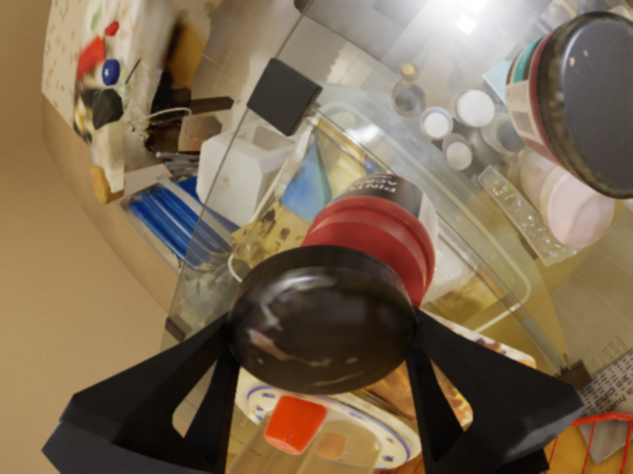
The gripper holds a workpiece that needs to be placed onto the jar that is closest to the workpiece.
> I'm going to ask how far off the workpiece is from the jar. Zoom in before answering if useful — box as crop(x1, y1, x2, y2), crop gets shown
crop(200, 100, 560, 460)
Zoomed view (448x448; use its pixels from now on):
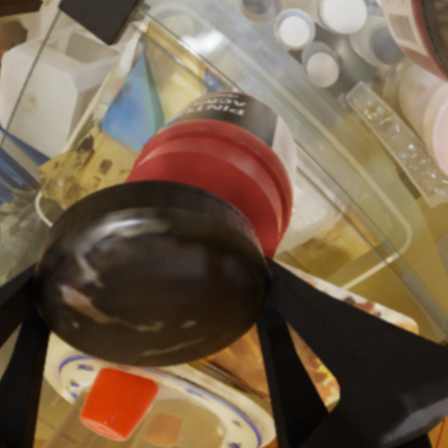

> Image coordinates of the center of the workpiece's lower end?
(151, 276)

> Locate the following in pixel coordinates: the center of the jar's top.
(193, 229)

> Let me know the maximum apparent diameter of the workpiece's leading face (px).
219 px

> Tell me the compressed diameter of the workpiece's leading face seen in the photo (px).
157 px

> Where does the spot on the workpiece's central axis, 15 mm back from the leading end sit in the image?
(152, 313)

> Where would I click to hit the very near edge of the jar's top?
(230, 162)

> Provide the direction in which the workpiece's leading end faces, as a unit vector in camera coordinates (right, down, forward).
[0.00, -0.47, 0.88]

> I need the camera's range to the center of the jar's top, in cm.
12.7 cm

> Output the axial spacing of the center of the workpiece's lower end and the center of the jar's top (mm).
26.2 mm

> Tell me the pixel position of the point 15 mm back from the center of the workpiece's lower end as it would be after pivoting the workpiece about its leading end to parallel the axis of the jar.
(130, 310)

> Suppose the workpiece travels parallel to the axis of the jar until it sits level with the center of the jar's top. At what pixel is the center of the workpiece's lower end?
(178, 229)

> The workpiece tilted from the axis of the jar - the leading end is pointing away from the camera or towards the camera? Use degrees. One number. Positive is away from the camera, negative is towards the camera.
+8.1

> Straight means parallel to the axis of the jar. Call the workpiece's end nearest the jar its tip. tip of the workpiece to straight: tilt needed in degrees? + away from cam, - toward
-8.1°

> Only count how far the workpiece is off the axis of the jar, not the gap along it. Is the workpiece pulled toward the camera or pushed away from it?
pushed

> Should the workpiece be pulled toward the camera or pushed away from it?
pulled

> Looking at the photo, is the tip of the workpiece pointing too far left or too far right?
It's pointing too far left.

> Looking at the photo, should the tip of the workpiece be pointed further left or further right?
It should be pointed further right.
